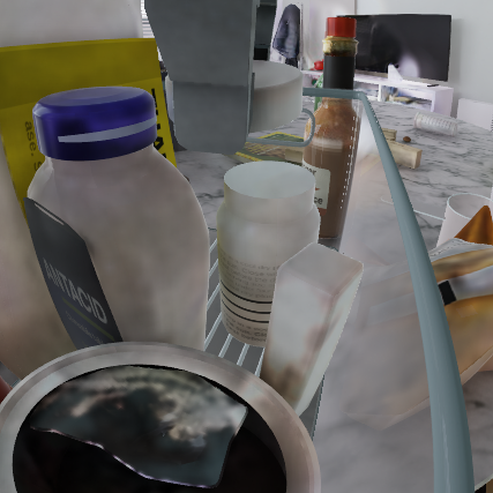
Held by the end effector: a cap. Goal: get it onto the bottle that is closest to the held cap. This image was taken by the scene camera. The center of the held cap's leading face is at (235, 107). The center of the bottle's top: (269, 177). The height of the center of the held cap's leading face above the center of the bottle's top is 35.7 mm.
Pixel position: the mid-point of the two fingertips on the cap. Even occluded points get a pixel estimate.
(235, 109)
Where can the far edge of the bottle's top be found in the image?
(268, 160)
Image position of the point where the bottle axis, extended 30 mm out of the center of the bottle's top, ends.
(271, 111)
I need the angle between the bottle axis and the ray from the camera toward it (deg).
66°
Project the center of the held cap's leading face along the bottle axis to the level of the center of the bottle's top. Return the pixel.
(235, 198)
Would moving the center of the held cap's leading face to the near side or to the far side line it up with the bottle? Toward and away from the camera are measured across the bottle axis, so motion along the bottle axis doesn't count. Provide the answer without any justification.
far side
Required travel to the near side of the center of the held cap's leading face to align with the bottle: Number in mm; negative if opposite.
-21.1
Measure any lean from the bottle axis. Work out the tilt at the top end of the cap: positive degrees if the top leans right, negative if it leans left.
-2°
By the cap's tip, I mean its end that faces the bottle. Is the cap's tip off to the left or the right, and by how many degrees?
The right, 2°
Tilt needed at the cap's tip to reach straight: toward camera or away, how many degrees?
Toward, 7°
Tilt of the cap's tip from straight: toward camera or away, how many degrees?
Away, 7°
